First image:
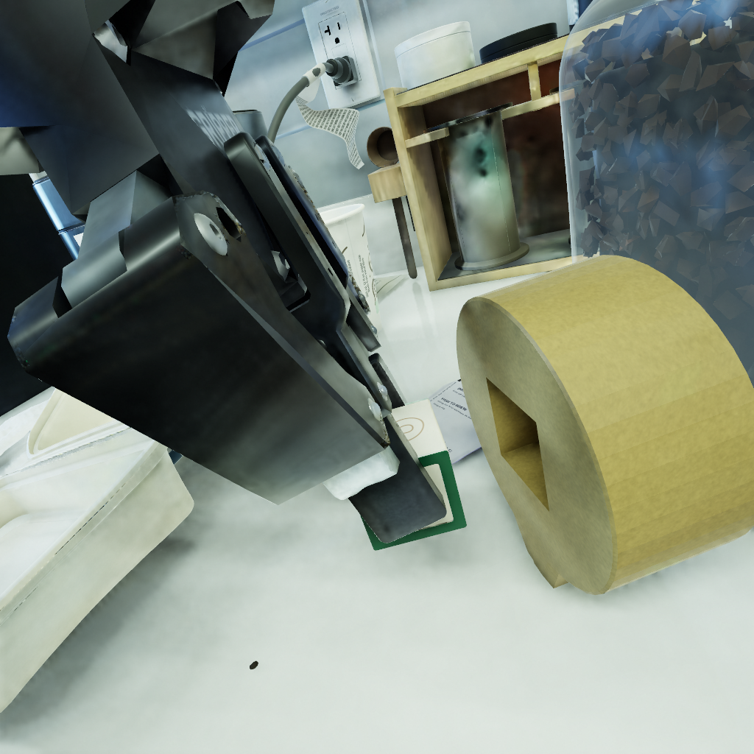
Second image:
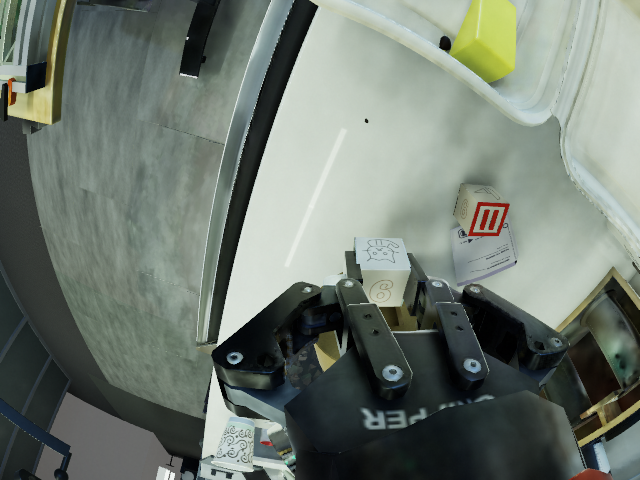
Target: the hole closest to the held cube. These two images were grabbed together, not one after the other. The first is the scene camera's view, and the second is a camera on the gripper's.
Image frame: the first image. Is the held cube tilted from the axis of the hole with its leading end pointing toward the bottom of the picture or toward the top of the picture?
down
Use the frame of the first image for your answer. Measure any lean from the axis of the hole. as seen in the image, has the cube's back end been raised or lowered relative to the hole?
it's been raised.
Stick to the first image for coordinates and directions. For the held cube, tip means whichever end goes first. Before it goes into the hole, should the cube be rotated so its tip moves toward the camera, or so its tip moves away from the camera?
It should be rotated so its tip moves away from the camera.
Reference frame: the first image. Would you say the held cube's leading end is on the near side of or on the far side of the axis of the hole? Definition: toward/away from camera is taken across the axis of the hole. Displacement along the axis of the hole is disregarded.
near side
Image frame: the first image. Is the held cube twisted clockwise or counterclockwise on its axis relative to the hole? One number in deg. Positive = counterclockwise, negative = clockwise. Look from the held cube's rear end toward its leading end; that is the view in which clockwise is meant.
-2
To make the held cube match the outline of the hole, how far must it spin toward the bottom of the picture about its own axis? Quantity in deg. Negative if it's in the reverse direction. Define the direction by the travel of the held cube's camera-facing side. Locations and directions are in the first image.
-2
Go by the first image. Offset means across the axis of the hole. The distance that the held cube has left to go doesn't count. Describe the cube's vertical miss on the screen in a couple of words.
Too far up
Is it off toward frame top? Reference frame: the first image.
Yes
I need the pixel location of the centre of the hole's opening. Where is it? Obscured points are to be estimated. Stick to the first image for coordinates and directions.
[515, 440]
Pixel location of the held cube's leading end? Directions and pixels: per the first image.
[447, 459]
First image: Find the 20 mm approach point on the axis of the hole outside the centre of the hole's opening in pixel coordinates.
[459, 461]
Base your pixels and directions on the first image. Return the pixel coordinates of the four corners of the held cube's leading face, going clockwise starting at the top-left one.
[428, 396], [448, 449], [467, 527], [446, 466]
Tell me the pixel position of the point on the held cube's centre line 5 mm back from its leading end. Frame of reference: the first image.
[432, 463]
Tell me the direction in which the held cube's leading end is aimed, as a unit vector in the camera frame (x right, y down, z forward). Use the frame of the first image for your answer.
[0.96, -0.27, -0.05]
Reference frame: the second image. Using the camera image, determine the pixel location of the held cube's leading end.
[375, 289]
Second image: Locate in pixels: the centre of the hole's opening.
[376, 309]
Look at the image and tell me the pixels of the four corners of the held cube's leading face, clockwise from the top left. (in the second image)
[350, 272], [394, 273], [401, 307], [352, 306]
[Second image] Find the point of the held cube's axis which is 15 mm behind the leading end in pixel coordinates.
[378, 271]
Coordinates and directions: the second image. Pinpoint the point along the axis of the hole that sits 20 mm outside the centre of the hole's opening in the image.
[376, 289]
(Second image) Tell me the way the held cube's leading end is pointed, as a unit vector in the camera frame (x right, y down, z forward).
[0.00, 0.82, 0.58]
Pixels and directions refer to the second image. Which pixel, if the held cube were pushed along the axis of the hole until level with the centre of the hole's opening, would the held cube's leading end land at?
[375, 313]
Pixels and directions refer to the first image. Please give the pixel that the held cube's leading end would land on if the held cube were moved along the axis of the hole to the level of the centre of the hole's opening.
[515, 433]
